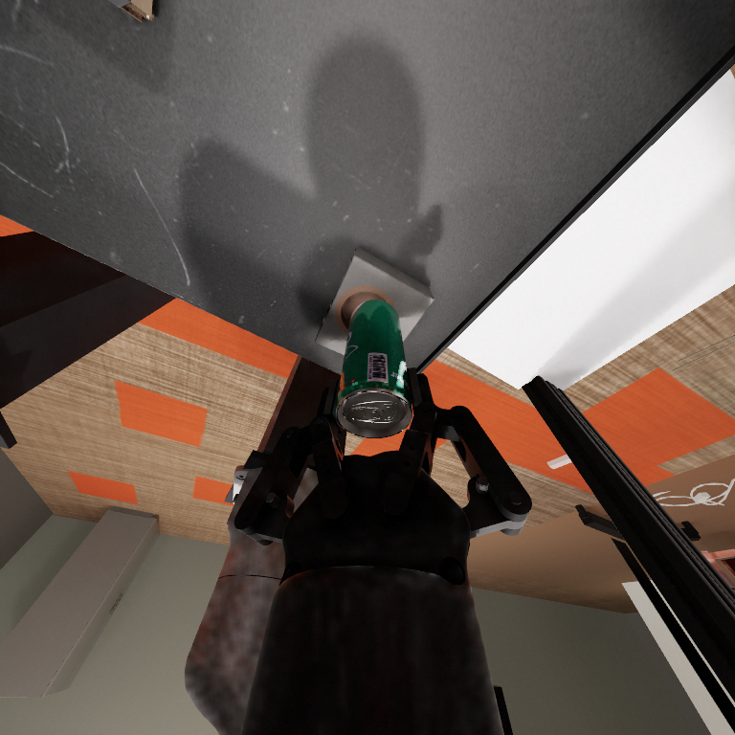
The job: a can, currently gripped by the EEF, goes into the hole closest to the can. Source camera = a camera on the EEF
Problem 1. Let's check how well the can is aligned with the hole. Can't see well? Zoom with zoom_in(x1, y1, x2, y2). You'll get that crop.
zoom_in(270, 250, 450, 430)
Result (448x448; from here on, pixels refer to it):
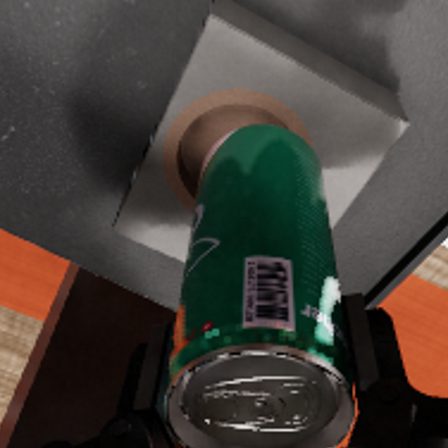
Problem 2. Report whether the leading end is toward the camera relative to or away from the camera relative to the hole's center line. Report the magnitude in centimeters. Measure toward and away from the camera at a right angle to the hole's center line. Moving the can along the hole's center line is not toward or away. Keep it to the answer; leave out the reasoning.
Toward, 0.37 cm
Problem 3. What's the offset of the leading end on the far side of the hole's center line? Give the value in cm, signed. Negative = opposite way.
-0.37
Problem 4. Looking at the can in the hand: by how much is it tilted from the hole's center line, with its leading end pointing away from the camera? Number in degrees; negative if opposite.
-2
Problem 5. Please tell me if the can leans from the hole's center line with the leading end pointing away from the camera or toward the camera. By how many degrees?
Toward, 2 degrees
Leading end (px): (261, 172)
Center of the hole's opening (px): (238, 163)
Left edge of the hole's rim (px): (176, 160)
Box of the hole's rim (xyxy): [177, 104, 299, 216]
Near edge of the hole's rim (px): (240, 103)
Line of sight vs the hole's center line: 27 degrees
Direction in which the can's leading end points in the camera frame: [0.03, -0.65, 0.76]
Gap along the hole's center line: 1.48 cm
